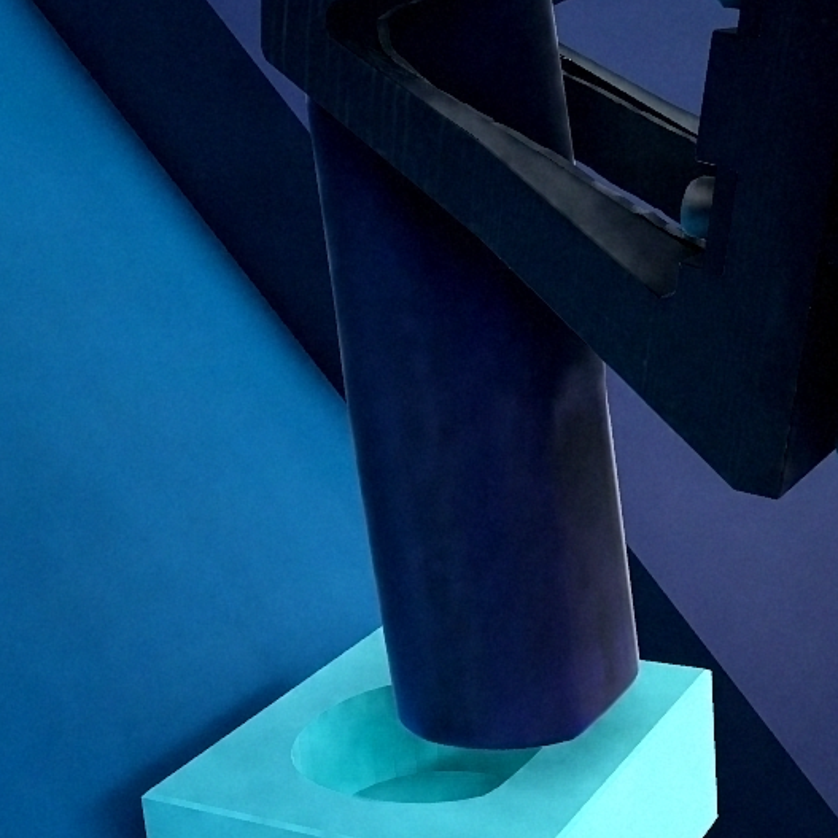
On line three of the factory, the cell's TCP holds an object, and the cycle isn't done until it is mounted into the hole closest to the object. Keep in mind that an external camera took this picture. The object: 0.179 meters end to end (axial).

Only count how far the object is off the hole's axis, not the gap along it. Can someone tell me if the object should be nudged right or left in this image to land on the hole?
It should be nudged left.
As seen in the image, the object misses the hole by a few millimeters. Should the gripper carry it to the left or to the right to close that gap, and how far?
To the left, 12.7 mm
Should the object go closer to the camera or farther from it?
Farther
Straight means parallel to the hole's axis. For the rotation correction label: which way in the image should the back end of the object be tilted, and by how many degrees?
Right, 3°
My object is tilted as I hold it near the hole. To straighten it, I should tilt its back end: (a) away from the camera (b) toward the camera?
b
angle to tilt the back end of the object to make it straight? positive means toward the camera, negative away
+2°
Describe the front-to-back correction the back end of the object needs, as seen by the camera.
Leaning toward the camera
